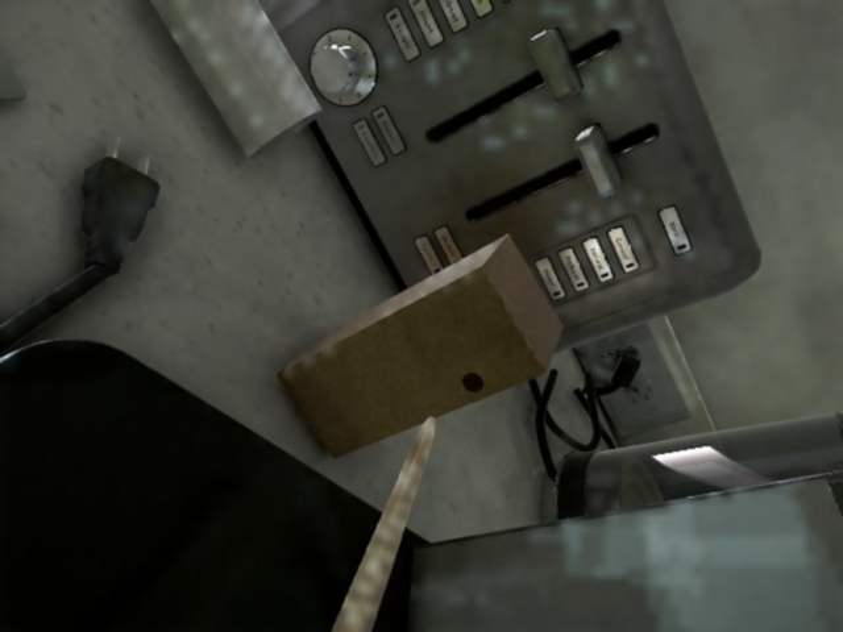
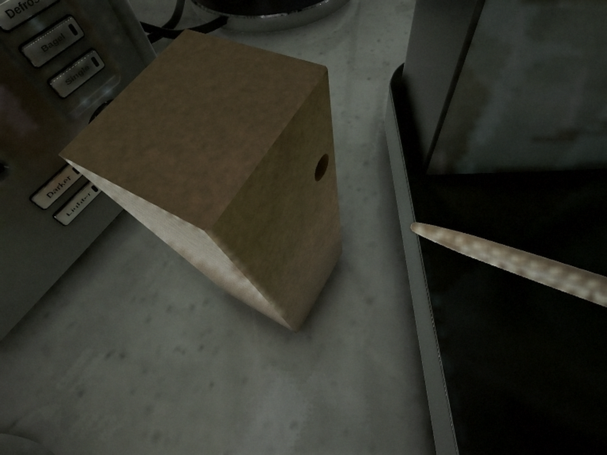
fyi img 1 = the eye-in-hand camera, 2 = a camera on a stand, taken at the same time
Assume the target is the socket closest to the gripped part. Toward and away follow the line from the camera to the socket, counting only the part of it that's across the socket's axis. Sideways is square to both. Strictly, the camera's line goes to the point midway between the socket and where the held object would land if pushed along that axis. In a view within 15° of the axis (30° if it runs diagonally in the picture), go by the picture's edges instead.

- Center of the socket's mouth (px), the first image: (472, 382)
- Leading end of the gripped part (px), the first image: (431, 419)
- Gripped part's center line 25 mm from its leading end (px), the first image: (422, 444)
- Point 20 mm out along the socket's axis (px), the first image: (457, 408)
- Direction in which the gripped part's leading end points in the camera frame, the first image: [0.13, -0.15, 0.98]
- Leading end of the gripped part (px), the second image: (411, 225)
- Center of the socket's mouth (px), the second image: (321, 167)
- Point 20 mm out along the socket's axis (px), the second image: (385, 191)
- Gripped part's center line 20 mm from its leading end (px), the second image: (488, 251)
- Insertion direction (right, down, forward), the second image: [-0.86, -0.39, 0.33]
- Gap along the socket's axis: 30.0 mm
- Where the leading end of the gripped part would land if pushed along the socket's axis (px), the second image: (317, 187)
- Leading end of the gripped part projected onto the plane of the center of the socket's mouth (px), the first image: (456, 379)
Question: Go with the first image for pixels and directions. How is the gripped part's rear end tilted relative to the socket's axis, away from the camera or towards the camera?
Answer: Towards
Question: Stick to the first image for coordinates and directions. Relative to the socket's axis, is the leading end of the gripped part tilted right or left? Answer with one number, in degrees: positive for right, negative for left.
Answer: -4
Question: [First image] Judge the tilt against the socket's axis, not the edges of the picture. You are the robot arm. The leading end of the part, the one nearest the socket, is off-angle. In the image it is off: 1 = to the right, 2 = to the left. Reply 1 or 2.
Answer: 2
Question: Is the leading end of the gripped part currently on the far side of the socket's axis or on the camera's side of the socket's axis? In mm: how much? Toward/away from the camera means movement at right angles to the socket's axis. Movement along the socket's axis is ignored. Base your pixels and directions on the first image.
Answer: 2.8 mm to the far side
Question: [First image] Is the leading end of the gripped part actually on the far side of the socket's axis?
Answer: Yes
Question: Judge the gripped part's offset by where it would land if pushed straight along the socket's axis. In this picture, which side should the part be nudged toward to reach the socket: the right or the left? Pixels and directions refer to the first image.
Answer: It should be nudged toward the right.
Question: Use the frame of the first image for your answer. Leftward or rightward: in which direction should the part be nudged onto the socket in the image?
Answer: Rightward
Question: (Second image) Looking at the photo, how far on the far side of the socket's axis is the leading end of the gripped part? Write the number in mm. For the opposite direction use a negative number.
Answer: 2.9
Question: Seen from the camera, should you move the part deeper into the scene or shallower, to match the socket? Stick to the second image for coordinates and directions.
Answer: Shallower
